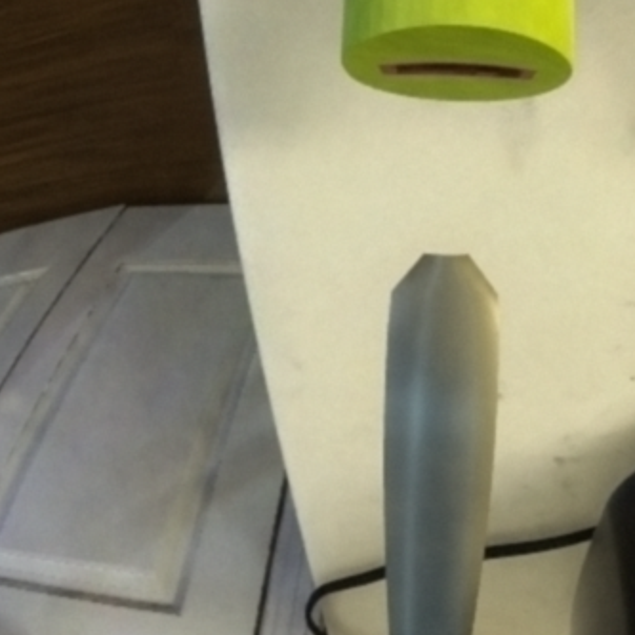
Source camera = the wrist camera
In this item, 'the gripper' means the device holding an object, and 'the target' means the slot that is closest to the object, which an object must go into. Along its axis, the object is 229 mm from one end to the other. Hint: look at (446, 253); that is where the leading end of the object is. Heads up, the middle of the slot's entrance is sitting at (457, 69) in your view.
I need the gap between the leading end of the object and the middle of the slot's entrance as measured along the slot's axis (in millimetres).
29 mm

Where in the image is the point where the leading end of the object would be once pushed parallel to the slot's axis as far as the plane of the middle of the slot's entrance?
(451, 74)

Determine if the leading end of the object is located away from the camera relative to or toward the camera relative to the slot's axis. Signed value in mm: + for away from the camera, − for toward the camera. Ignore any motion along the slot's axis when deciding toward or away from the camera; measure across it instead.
+2

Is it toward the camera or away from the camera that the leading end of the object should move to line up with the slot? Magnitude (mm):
toward, 2 mm

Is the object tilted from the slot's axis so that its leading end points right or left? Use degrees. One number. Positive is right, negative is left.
0
